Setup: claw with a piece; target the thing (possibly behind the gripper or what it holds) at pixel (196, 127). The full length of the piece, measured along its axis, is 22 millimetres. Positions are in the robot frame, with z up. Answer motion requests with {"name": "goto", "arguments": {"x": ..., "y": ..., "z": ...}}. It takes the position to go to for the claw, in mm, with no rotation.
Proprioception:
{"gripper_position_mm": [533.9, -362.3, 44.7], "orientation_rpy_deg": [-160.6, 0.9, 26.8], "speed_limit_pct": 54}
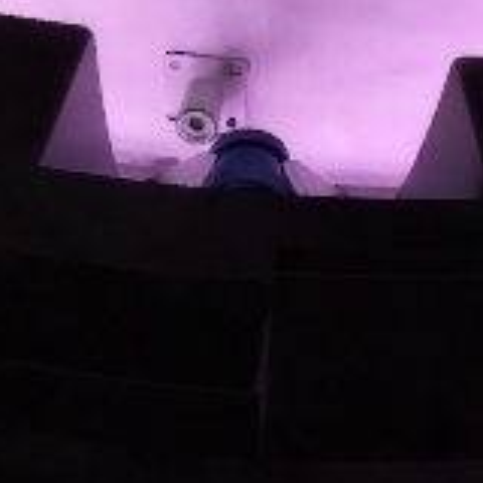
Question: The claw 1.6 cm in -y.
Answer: {"name": "goto", "arguments": {"x": 533.9, "y": -378.3, "z": 44.7}}

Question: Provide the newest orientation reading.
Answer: [-160.6, 0.9, 26.8]
